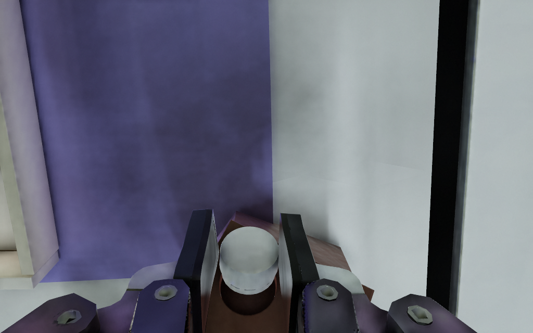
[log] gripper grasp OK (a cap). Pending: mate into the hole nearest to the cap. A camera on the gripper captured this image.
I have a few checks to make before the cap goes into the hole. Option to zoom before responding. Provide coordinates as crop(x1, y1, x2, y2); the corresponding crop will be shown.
crop(190, 203, 320, 333)
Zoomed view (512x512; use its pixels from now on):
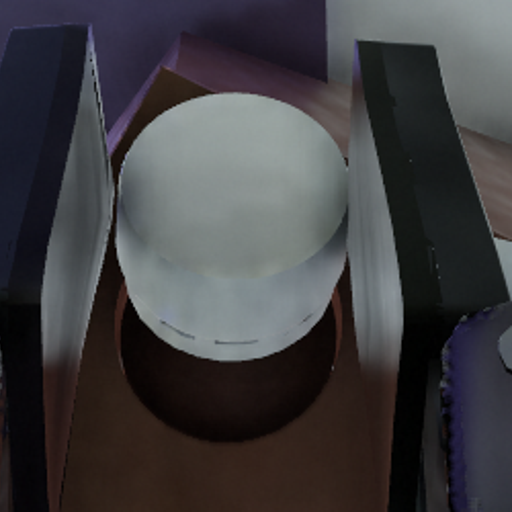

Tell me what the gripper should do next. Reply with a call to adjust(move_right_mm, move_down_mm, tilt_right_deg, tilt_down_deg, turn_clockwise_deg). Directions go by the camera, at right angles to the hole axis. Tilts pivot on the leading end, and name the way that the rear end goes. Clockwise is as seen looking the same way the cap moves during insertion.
adjust(-0.1, 3.7, -1, 22, 0)

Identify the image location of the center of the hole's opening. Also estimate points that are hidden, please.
(228, 320)

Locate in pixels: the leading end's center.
(230, 265)

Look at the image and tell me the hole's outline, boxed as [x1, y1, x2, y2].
[114, 207, 341, 442]

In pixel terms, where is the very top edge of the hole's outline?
(231, 206)

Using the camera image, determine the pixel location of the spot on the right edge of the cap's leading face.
(336, 268)

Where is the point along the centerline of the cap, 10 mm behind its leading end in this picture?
(234, 202)

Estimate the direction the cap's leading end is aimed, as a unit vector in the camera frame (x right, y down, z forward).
[-0.07, 0.77, 0.64]

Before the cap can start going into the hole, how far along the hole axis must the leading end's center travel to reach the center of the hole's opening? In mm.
Unclear when looking along the axis: probably 2 to 18 mm. A side view would settle it.

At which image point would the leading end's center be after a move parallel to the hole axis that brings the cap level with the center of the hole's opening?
(230, 282)
